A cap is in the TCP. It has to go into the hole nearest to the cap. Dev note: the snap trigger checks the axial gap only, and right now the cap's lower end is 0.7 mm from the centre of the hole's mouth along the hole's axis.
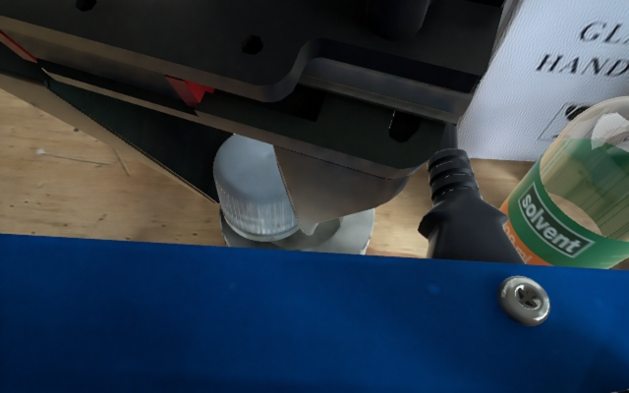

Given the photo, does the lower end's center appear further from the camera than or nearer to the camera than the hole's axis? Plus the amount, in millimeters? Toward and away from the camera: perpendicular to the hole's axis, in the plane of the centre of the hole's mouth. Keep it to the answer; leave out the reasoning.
further, 2.1 mm
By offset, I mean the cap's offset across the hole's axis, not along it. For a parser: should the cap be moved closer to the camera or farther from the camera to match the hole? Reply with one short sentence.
It should be moved closer to the camera.
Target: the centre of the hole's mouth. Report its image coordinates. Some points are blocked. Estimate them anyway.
(297, 206)
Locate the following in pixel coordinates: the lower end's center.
(267, 202)
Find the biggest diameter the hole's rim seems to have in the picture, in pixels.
94 px
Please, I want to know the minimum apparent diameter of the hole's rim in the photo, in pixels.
79 px
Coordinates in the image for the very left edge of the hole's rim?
(250, 209)
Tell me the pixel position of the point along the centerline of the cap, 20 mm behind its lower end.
(264, 167)
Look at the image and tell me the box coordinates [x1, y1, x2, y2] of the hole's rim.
[250, 169, 344, 248]
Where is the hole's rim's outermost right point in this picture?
(344, 204)
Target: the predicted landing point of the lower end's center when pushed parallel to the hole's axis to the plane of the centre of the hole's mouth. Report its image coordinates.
(267, 203)
